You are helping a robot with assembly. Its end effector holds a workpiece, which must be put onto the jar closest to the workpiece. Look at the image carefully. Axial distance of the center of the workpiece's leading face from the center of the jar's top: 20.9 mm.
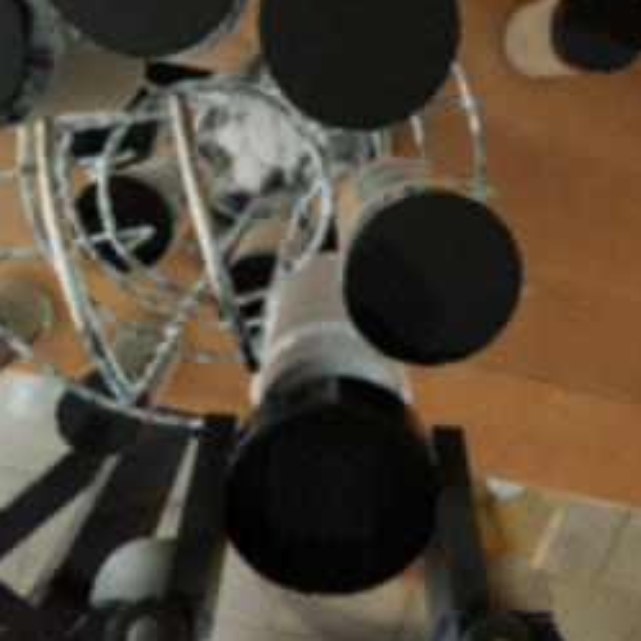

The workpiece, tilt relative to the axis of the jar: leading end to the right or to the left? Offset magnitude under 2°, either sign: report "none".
none

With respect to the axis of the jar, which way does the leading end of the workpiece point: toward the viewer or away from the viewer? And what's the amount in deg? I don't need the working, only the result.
Away, 1°

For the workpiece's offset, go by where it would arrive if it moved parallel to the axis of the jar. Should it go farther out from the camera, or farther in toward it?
Farther out from the camera, 2 mm.

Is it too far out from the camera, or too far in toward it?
Too far in toward the camera, 2 mm.
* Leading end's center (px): (332, 467)
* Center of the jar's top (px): (331, 423)
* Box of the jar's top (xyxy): [251, 349, 410, 492]
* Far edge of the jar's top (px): (333, 492)
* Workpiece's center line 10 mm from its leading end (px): (332, 497)
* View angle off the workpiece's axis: 34°
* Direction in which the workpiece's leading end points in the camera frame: [-0.05, -0.22, 0.97]
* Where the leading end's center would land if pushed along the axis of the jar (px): (331, 416)
